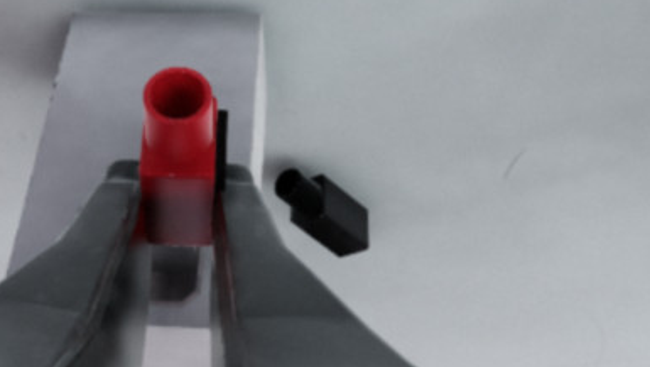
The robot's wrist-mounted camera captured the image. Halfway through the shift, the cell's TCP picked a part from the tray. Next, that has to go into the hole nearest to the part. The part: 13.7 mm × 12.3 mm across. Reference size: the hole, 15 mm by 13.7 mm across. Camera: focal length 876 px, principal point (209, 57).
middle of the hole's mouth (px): (161, 261)
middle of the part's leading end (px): (186, 207)
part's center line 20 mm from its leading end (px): (185, 145)
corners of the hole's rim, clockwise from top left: (130, 223), (202, 226), (194, 302), (118, 298)
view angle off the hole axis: 28 degrees
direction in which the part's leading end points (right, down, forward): [-0.01, 0.58, 0.81]
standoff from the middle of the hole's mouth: 21.4 mm
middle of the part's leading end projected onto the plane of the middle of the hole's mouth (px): (199, 266)
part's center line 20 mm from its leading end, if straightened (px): (172, 137)
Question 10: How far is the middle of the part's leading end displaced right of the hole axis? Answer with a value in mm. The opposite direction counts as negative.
6.5
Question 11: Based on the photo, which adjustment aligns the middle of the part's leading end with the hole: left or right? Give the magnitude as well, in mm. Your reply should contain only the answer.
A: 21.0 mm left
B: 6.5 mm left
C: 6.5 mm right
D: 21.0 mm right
B
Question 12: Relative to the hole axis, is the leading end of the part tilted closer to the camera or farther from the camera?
farther
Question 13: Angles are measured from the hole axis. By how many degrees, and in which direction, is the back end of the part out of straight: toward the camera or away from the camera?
5°, toward the camera
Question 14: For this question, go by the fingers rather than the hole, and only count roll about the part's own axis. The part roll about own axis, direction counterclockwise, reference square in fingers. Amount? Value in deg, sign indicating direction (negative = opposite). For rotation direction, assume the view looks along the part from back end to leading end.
-1
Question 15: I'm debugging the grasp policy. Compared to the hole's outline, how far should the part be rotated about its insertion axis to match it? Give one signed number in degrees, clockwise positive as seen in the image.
3°
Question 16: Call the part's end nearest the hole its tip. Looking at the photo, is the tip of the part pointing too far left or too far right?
It's pointing too far left.
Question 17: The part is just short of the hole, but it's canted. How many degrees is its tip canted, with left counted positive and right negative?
+4°
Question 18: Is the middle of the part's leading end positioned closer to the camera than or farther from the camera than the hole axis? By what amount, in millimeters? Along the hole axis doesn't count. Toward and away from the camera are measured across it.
2.9 mm closer
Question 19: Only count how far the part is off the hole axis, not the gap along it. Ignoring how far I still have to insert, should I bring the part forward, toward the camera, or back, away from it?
I should bring it back.
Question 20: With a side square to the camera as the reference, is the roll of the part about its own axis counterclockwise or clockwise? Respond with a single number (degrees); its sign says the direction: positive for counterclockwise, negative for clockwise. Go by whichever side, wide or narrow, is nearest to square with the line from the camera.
-5
